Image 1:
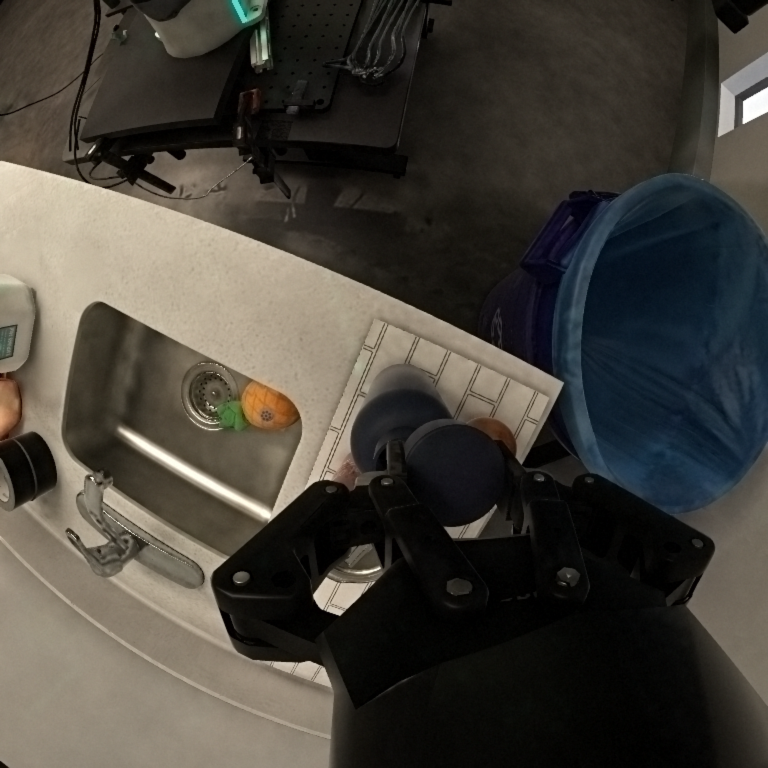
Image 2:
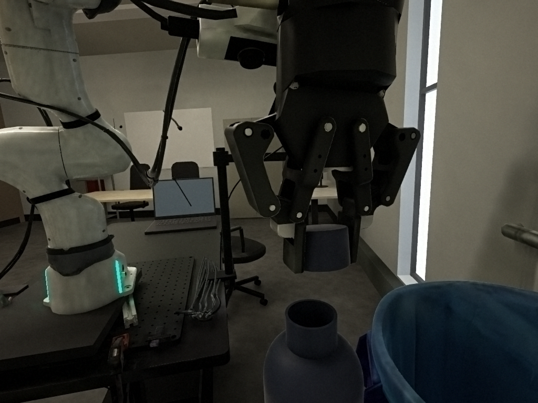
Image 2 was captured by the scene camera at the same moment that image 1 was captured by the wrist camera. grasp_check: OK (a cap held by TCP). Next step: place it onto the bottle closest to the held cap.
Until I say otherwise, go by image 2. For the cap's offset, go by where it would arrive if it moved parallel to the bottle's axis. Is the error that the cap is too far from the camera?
Yes
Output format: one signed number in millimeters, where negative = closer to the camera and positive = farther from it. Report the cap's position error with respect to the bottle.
20.7
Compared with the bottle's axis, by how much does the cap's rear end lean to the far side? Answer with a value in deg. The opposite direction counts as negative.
9.0
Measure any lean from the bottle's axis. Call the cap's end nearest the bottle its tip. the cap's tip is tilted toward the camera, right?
yes
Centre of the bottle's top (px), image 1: (405, 468)
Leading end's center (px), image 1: (444, 463)
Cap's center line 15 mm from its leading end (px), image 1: (450, 470)
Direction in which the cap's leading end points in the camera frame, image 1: [0.01, 0.01, 1.00]
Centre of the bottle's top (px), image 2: (310, 312)
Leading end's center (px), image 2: (321, 264)
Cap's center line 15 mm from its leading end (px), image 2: (319, 244)
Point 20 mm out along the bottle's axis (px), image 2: (310, 286)
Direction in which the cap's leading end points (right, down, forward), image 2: [0.07, 1.00, 0.02]
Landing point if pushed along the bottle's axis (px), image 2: (321, 297)
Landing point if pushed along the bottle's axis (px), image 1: (438, 445)
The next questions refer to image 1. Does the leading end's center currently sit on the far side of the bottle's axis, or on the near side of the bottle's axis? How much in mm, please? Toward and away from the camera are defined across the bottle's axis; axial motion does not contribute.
Near side, 10.1 mm
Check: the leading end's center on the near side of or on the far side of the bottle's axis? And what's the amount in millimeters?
Near side, 10.1 mm
